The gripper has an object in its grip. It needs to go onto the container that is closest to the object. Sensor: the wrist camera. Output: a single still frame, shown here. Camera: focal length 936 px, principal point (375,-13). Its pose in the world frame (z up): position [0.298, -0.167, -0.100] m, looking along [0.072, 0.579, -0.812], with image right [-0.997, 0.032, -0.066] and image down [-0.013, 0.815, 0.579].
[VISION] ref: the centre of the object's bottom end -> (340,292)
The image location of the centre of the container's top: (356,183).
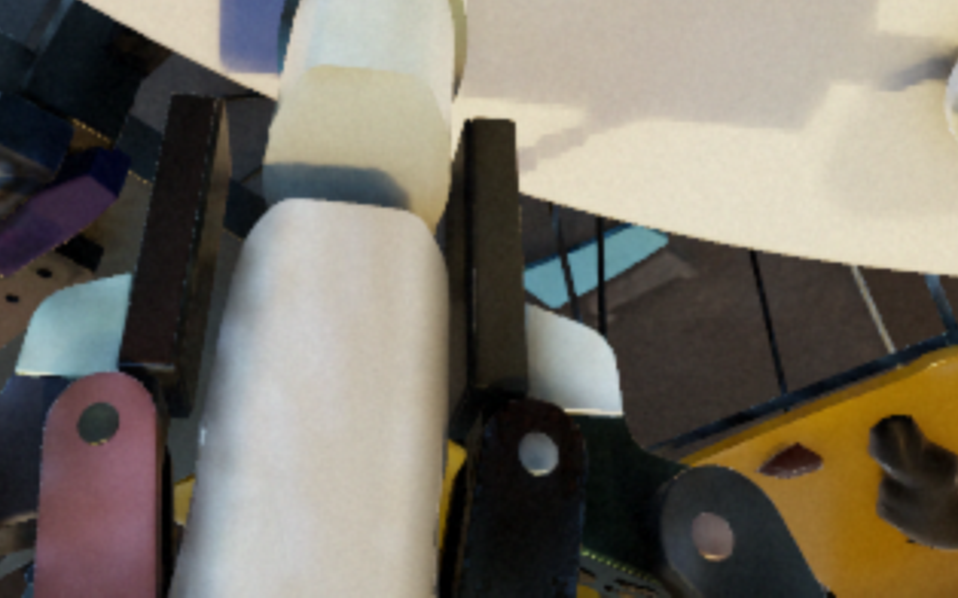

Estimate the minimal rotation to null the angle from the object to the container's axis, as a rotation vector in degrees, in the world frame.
[9, -1, 0]
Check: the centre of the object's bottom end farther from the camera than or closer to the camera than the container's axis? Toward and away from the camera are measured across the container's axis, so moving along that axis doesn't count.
Farther
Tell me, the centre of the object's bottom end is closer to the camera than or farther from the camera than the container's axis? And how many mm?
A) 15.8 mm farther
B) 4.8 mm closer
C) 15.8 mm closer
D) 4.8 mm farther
A
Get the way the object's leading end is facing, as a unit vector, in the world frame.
[-0.02, -0.16, -0.99]
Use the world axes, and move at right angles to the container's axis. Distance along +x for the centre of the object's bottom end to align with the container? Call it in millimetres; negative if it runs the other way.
-2.5
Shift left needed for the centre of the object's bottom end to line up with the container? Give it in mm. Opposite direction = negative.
-0.6
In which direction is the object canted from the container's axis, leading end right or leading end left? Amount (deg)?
0°
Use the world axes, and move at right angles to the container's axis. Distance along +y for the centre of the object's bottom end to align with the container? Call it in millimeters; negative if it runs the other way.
-15.6
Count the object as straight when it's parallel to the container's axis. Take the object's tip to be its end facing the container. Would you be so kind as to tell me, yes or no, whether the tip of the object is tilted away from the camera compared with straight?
No
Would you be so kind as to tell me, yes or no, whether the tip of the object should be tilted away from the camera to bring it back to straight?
Yes
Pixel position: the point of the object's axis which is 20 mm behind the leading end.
(322,447)
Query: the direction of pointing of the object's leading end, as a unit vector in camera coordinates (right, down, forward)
[0.08, -0.70, 0.70]
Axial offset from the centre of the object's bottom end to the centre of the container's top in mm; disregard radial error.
5.4 mm
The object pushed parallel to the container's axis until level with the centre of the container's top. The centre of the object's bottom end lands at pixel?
(344,260)
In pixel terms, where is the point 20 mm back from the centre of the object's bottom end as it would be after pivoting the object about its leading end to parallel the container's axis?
(323,435)
